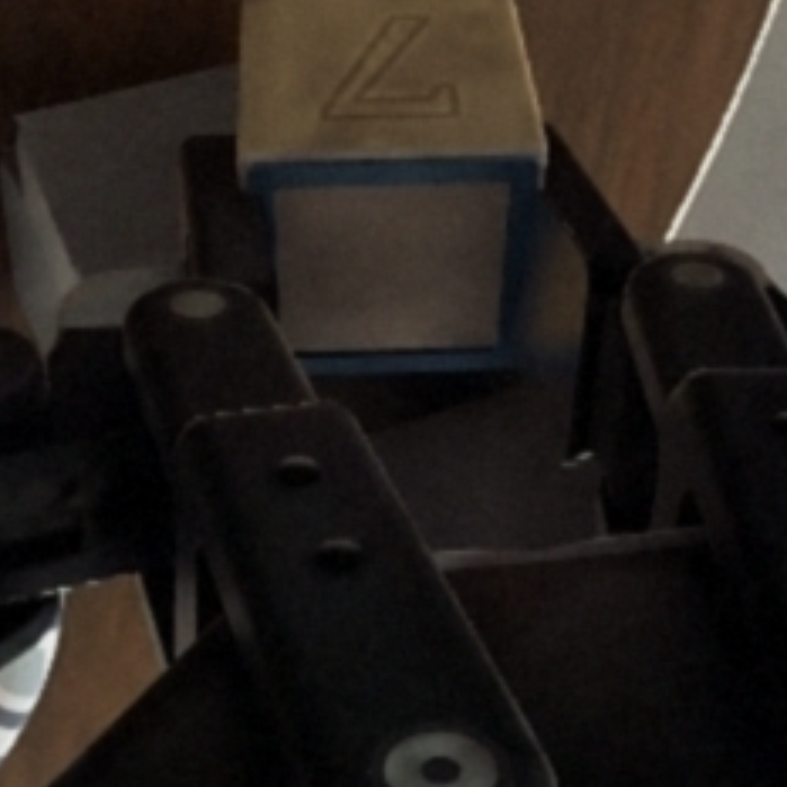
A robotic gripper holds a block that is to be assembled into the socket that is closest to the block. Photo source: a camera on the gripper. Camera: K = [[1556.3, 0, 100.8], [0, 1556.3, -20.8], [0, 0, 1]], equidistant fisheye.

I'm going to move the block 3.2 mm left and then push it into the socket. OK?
Not yet. Turn the block 21 degrees counterclockwise, as seen from its rear end. Then make that move, and guide it straight in.
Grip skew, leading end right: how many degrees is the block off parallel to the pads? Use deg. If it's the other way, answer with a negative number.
3
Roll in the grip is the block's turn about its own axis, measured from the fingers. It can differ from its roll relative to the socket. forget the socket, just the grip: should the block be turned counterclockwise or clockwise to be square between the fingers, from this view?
counterclockwise
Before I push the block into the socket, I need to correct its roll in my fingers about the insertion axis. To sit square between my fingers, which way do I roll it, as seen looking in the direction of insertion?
Counterclockwise
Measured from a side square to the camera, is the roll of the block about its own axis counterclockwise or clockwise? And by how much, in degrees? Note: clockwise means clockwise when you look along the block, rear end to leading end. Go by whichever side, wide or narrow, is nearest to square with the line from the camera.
counterclockwise, 5 degrees
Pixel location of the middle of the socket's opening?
(351, 324)
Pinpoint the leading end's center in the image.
(380, 283)
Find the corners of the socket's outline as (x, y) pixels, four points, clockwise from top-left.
(174, 271), (419, 204), (539, 378), (268, 464)
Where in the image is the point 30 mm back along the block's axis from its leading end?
(388, 67)
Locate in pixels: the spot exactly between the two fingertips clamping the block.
(364, 200)
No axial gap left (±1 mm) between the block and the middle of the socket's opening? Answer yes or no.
no
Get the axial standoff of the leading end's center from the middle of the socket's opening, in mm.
7.1 mm
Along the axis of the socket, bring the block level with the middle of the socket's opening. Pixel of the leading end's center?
(378, 326)
